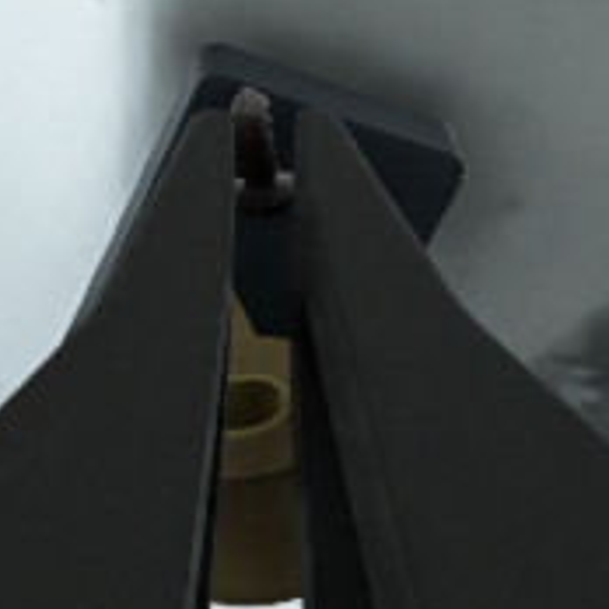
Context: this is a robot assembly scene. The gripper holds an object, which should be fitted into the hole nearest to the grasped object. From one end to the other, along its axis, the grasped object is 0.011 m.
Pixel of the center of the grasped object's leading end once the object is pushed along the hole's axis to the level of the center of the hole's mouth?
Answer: (293, 423)

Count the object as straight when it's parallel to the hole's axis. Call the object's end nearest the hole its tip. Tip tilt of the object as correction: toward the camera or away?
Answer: As correction, the tip should be tilted 6° away from the camera.

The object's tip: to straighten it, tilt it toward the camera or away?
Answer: Away, by 6°.

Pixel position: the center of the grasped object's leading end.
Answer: (265, 211)

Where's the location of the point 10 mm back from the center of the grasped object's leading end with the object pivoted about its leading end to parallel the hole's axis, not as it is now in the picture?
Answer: (251, 107)

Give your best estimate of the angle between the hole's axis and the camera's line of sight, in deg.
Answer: 52°

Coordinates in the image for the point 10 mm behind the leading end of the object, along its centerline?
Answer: (249, 103)

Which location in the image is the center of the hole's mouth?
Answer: (239, 403)

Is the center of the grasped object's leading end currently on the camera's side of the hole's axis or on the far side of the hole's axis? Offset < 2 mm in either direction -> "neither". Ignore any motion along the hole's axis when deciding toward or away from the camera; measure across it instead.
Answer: camera's side

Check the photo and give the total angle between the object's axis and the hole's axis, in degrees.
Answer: 6°
